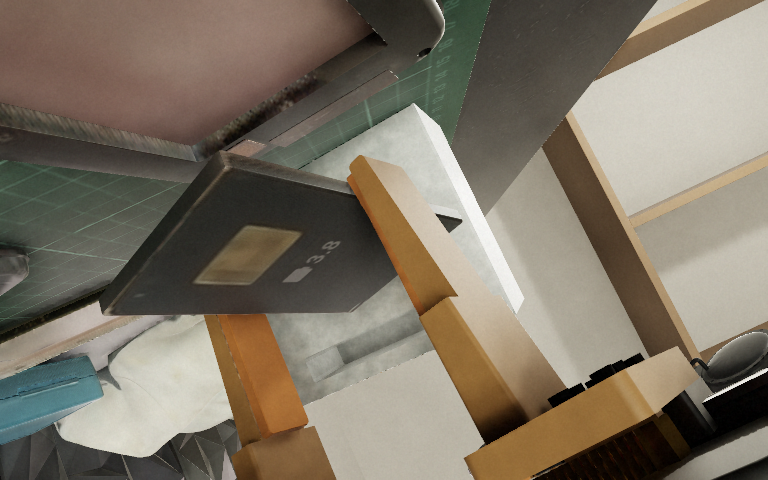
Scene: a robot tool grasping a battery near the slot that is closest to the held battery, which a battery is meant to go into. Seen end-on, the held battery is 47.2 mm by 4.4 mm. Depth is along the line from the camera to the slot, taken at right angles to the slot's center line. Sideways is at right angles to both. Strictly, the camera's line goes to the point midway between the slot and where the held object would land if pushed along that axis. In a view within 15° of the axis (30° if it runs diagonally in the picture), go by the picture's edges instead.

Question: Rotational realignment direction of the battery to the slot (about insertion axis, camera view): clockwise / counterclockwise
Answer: clockwise

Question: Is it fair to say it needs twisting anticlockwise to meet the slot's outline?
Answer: No

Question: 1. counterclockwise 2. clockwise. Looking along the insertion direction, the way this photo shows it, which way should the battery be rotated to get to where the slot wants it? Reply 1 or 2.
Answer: 2

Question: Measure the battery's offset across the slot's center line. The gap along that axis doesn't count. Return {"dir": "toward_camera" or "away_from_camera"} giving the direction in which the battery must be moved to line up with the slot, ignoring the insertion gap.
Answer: {"dir": "away_from_camera"}

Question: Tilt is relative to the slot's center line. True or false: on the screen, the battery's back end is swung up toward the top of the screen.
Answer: True

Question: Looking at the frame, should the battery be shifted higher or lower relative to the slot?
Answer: Lower

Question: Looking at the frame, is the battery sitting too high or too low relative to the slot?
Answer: Too high

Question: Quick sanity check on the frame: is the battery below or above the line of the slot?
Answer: Above

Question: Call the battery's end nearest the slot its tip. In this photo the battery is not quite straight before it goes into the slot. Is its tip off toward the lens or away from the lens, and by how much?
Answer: Toward the lens, 17°

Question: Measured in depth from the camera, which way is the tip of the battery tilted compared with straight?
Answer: Toward the camera
